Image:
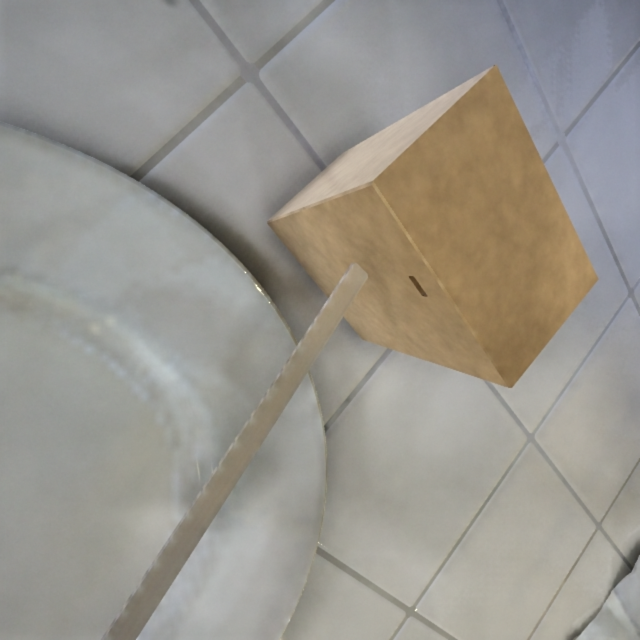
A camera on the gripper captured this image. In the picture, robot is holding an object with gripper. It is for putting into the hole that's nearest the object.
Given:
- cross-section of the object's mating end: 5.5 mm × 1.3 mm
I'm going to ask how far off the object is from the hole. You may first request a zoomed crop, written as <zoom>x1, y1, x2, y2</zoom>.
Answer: <zoom>270, 180, 470, 380</zoom>
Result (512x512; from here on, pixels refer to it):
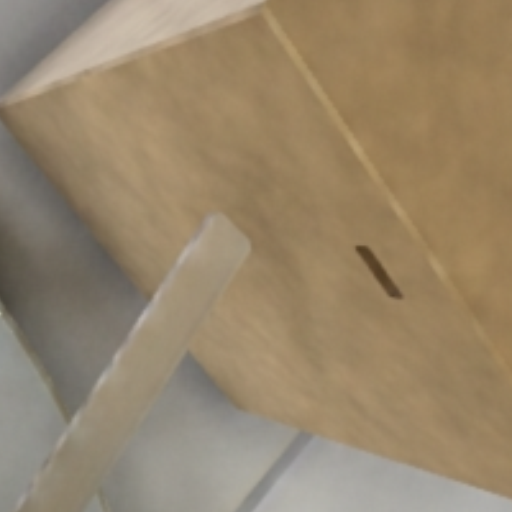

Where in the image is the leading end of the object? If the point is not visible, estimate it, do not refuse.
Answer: (232,228)

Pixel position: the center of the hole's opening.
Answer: (379,272)

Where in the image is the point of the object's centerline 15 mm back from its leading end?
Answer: (147,357)

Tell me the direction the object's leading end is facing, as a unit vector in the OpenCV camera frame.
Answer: [0.53, -0.79, 0.31]

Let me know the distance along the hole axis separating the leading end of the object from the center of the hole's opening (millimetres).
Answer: 5.9 mm

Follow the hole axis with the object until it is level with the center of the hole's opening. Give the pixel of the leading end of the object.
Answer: (274,185)

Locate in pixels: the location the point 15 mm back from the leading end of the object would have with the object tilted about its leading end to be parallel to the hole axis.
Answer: (120,341)

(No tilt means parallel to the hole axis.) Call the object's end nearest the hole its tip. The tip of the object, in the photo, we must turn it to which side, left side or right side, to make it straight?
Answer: right

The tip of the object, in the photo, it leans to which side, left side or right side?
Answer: left

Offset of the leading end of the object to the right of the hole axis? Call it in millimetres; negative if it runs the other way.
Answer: -12.4

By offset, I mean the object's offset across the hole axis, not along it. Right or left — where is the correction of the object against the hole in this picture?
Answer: Right

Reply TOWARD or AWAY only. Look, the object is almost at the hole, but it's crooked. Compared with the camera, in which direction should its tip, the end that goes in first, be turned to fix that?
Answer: TOWARD
